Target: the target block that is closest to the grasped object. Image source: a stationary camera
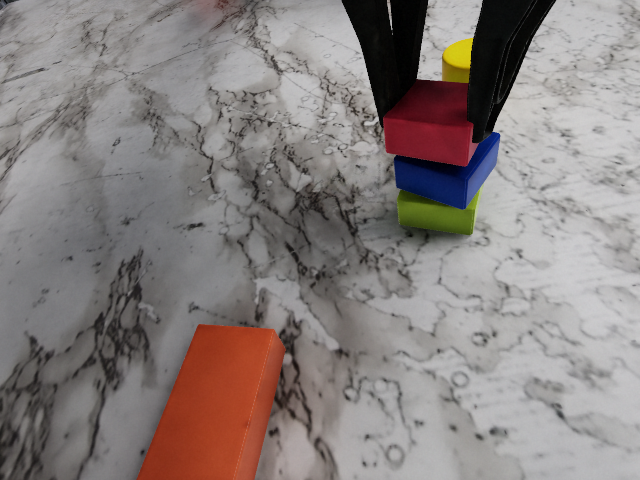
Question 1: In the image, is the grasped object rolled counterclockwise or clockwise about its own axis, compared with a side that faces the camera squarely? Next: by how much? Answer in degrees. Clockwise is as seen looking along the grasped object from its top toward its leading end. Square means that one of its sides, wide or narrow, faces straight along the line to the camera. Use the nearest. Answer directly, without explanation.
19° clockwise
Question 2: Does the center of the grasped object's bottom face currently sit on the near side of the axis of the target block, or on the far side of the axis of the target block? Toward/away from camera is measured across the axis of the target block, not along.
far side
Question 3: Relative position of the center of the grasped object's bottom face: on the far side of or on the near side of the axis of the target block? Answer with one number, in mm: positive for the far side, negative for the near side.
1.1
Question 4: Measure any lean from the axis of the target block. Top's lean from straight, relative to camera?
3° away from the camera.
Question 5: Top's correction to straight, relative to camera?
3° toward the camera.
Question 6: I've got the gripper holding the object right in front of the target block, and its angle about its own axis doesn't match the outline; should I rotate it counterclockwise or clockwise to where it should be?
Rotate it 8° clockwise.
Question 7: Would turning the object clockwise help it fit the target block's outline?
Yes.
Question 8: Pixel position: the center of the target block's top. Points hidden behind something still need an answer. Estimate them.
[446, 145]
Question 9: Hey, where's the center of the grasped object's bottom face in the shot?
[438, 138]
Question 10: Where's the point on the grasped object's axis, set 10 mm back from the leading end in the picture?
[438, 114]
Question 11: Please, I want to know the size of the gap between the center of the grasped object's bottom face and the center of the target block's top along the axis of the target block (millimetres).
2.8
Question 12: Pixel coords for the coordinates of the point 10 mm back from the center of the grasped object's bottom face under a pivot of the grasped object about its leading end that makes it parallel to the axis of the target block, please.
[438, 115]
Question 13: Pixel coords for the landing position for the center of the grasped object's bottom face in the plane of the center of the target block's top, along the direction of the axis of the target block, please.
[437, 144]
